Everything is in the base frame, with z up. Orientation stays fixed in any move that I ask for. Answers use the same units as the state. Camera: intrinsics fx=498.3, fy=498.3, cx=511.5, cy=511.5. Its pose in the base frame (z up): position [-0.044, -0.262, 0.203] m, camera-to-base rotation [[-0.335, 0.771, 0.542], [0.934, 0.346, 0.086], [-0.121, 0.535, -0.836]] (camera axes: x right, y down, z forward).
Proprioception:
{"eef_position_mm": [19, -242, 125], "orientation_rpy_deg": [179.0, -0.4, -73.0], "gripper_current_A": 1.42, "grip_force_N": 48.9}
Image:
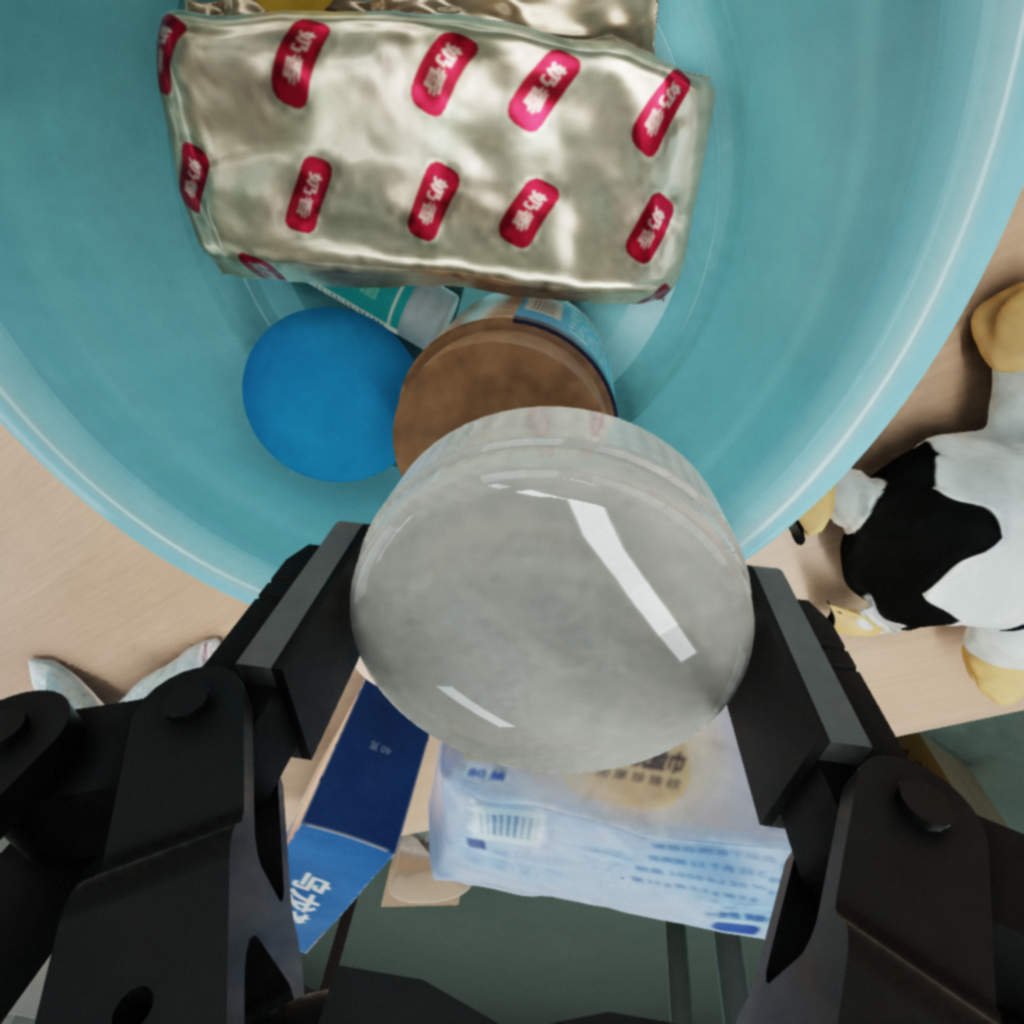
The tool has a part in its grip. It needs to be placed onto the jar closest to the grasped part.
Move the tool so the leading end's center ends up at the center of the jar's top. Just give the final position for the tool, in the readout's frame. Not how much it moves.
[22, -259, 79]
